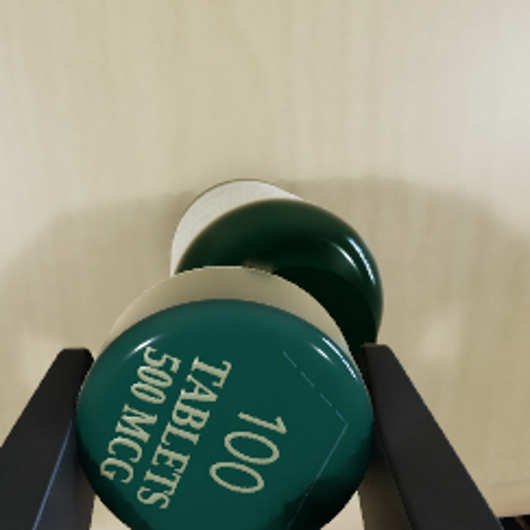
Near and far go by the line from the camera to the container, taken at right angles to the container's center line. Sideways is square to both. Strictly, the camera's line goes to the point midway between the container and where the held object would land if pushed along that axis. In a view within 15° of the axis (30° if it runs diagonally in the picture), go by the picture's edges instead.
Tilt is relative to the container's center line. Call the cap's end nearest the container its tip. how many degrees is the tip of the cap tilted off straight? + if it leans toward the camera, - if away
+3°
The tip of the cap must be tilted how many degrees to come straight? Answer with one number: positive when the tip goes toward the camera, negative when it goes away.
-3°
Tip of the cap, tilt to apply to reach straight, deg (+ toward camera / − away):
-3°
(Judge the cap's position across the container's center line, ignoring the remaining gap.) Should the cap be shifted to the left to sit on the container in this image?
No
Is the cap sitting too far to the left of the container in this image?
Yes
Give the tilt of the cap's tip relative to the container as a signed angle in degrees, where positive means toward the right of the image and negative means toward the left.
+7°
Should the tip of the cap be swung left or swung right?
It should be swung left.
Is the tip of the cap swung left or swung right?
It's swung right.
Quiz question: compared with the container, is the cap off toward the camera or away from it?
Toward it
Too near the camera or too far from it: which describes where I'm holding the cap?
Too near the camera.
